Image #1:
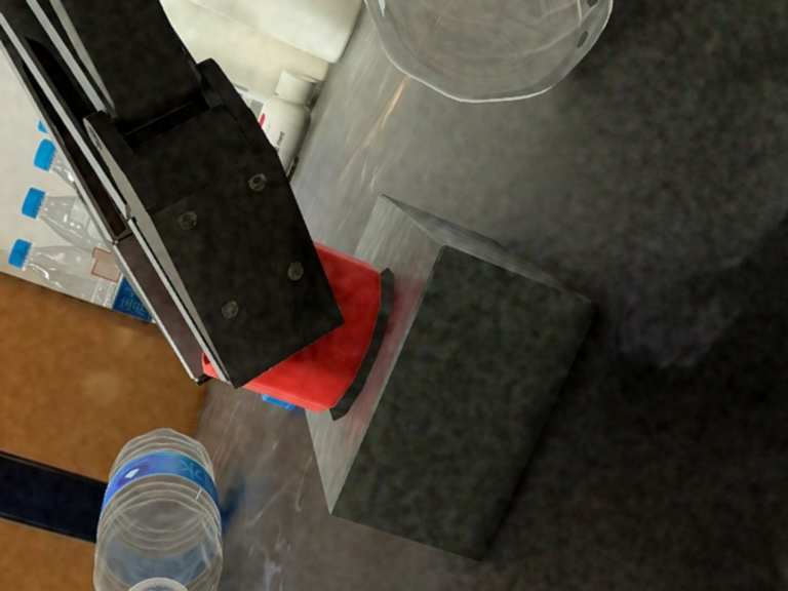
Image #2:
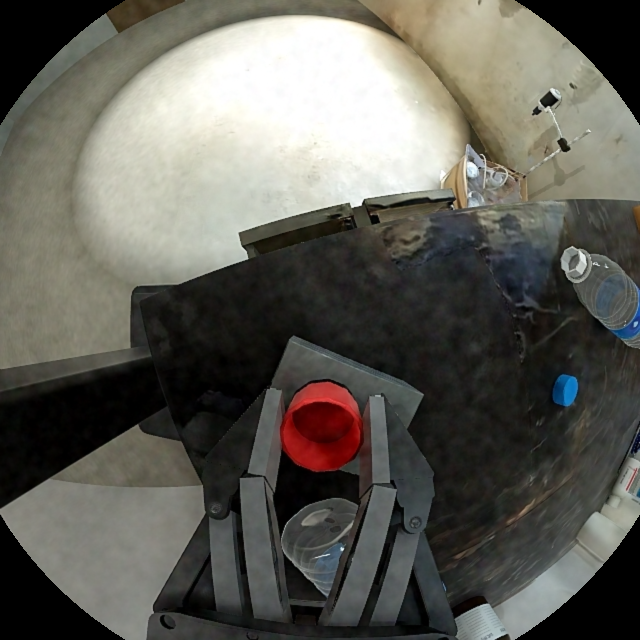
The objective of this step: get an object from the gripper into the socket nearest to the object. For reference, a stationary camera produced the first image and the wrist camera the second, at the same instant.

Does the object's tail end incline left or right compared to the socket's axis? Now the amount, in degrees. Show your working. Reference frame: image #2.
Leading end at [323, 414]
20 mm back along its center line: [322, 429]
If it were straight, that would be at [325, 430]
The difference has a component of 3.0 px left
At about 2.26 px/mm, that's 3.0 / 2.26 = 1.3 mm
Its tail end leans asin(1.3 / 20) = 4° that way, so its leading end points right
Answer: 4° left

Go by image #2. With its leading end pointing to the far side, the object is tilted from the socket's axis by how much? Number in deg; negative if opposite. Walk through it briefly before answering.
If it were straight, the object would be seen about 21° from end-on
It's seen about 20° from end-on
Its tail end leans 21 - 20 = 1° to the near side, so its leading end points to the far side
Answer: 1

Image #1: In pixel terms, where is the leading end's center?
[348, 338]

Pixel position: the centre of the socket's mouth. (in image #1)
[360, 343]

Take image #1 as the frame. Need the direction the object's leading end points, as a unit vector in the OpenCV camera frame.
[0.89, 0.34, 0.31]

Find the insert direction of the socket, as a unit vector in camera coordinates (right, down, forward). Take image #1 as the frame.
[0.91, 0.35, 0.24]

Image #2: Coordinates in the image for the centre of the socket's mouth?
[323, 412]

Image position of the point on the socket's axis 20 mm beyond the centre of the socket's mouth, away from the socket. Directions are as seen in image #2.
[325, 427]

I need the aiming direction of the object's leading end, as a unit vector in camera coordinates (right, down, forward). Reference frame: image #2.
[0.04, 0.02, 1.00]

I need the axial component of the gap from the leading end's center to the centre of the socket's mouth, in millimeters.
3.1

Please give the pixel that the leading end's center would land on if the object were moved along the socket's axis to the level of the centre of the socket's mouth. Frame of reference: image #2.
[323, 412]

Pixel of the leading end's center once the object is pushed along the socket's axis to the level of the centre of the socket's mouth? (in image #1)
[360, 343]
